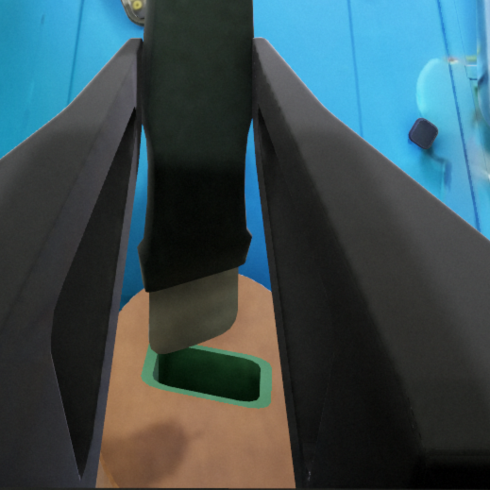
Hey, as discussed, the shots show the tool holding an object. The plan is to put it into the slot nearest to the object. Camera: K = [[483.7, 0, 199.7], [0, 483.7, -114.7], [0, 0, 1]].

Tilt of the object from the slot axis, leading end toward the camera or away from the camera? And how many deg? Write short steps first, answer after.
Leading end at (194, 344)
50 mm back along its center line: (198, 123)
If it were straight, that would be at (195, 142)
The difference has a component of 21.2 px away from the camera
At about 2.94 px/mm, that's 21.2 / 2.94 = 7.2 mm
Its tail end leans asin(7.2 / 50) = 8° that way, so its leading end points toward the camera
=> toward, 8 degrees
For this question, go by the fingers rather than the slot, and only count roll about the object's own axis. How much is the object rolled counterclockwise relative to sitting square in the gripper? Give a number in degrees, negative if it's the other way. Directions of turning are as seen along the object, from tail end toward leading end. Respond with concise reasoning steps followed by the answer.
Across its leading end, its midline runs from (154, 358) to (231, 331)
Square in the fingers, that would run from (153, 343) to (235, 345)
So it's rolled about 21° counterclockwise
=> 21
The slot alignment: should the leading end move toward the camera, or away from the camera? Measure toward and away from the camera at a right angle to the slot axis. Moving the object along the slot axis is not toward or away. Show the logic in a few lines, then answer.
Leading end at (194, 344), slot at (206, 371)
Gap along the axis ≈ 21.3 mm
Pushed straight in, it lands at (193, 423)
Its miss has a component of 51.5 px toward the camera
Scale that way ≈ 4.87 px/mm
Offset = 51.5 / 4.87 = 10.6 mm
=> away
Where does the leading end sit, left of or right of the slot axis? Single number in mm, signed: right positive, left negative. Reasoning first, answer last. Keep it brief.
Leading end at (194, 344), slot at (206, 371)
Gap along the axis ≈ 21.3 mm
Pushed straight in, it lands at (193, 423)
Its miss has a component of 12.8 px left
Scale that way ≈ 4.11 px/mm
Offset = 12.8 / 4.11 = 3.1 mm
=> -3.1
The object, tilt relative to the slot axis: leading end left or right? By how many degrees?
0 degrees
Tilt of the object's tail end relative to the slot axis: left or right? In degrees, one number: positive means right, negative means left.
0
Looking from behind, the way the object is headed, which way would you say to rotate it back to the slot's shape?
Clockwise.
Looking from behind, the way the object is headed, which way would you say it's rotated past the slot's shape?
Counterclockwise.
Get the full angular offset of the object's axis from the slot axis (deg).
8 degrees
